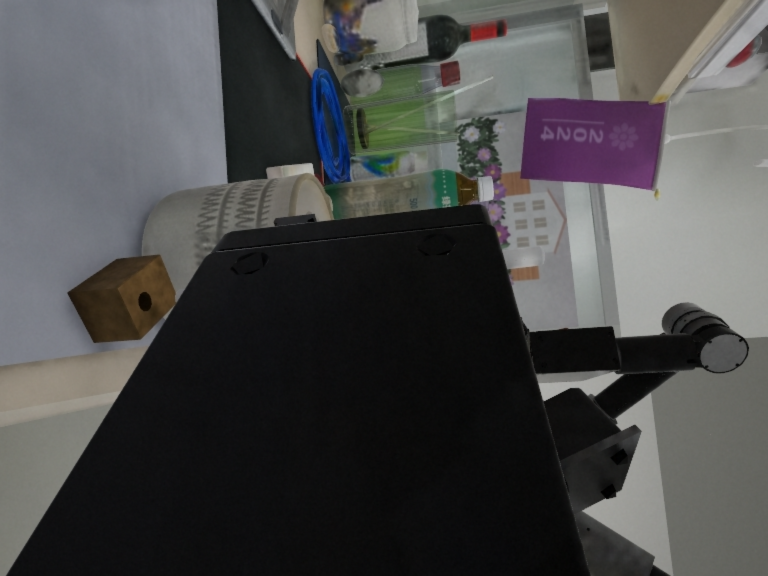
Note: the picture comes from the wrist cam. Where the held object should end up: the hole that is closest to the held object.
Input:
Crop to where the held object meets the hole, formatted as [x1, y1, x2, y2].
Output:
[120, 250, 220, 350]
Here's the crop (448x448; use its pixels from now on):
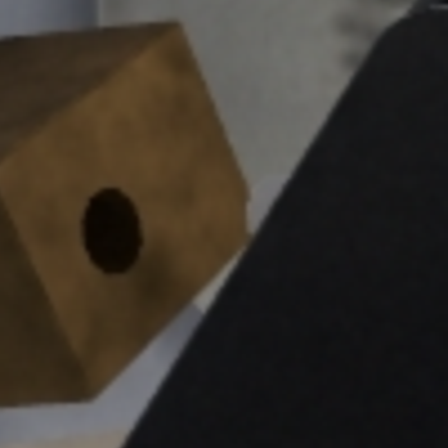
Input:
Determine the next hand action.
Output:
Tilt the held object's back end 3° towards the camera, pivoting on its leading end. Shift the held object 3 mm towards the camera. Then push it straight in.
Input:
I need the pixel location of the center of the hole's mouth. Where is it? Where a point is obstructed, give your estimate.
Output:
(112, 231)
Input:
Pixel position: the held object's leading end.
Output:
(263, 218)
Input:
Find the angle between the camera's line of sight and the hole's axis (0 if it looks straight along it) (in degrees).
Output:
53°
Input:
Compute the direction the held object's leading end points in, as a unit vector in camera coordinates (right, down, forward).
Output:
[-0.99, 0.11, 0.10]
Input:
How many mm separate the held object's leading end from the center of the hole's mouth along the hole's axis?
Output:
14 mm
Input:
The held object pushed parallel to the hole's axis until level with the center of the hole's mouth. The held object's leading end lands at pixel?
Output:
(131, 229)
